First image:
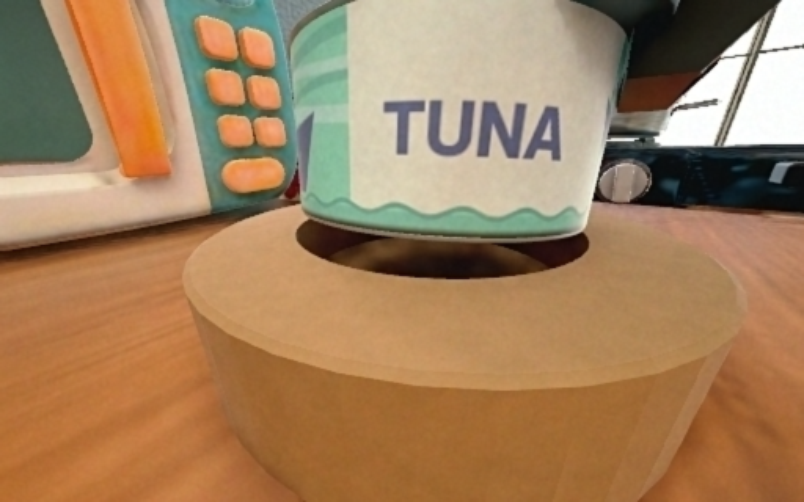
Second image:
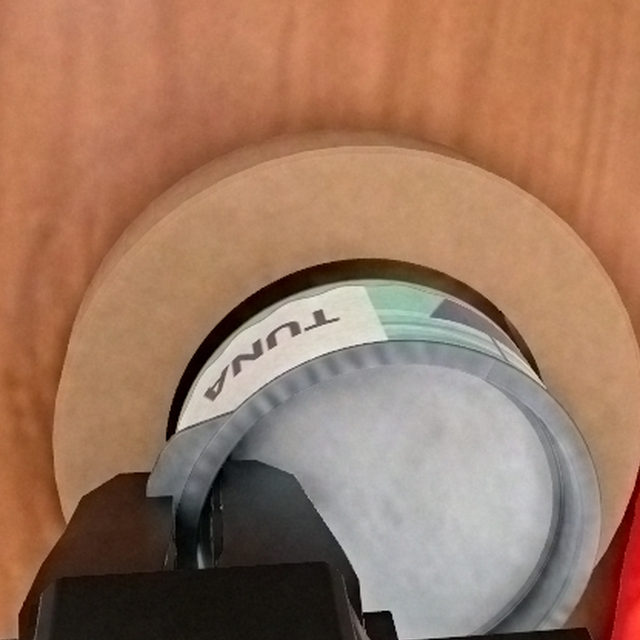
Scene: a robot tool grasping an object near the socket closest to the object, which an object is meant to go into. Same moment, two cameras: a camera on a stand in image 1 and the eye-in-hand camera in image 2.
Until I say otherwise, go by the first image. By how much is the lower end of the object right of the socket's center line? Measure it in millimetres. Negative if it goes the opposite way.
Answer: 0
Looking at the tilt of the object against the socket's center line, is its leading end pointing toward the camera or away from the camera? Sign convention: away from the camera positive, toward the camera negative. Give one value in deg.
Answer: -3
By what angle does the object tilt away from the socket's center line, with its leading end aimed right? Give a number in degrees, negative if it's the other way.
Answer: -1
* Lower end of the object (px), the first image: [436, 212]
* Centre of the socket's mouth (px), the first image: [434, 221]
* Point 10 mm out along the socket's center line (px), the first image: [435, 182]
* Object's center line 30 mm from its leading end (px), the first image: [444, 81]
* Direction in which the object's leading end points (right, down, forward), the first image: [-0.02, 0.96, 0.29]
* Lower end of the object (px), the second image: [362, 453]
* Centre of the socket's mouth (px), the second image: [362, 448]
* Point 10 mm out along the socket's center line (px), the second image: [371, 470]
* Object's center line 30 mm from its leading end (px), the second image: [392, 538]
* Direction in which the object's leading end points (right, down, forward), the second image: [-0.19, -0.40, 0.90]
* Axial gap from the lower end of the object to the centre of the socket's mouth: 2 mm
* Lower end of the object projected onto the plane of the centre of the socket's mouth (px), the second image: [360, 448]
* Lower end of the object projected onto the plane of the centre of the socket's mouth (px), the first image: [435, 221]
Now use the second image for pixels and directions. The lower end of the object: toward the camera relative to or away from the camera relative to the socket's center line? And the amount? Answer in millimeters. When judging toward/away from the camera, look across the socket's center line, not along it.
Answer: 0 mm
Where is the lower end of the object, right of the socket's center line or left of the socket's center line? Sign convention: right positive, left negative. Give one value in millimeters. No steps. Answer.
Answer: 0
